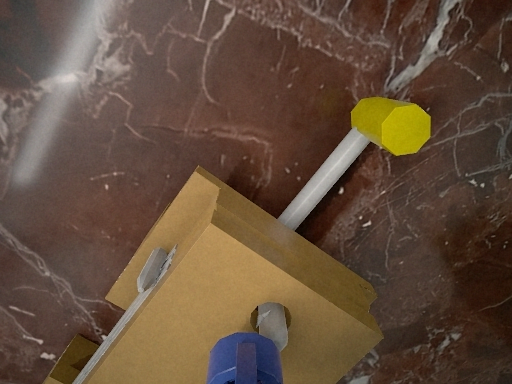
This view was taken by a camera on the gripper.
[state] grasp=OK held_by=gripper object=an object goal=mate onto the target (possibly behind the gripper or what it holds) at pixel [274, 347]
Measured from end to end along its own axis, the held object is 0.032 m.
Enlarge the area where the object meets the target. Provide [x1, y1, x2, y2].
[180, 254, 310, 384]
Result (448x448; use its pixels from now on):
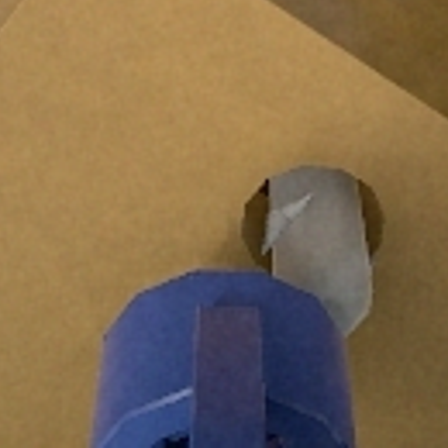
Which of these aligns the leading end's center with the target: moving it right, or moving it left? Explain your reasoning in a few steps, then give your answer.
Leading end at (224, 355), target at (325, 321)
Gap along the axis ≈ 3.6 mm
Pushed straight on, it lands at (224, 324)
Its miss has a component of 100.5 px left
Scale that way ≈ 11.0 px/mm
Offset = 100.5 / 11.0 = 9.1 mm
=> right
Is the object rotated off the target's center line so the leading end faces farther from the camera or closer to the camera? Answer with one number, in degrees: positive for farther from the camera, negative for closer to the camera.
-5
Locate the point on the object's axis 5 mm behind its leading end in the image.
(223, 405)
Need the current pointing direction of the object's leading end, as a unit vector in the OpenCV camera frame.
[-0.02, -0.41, 0.91]
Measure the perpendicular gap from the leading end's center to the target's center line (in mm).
9.1 mm
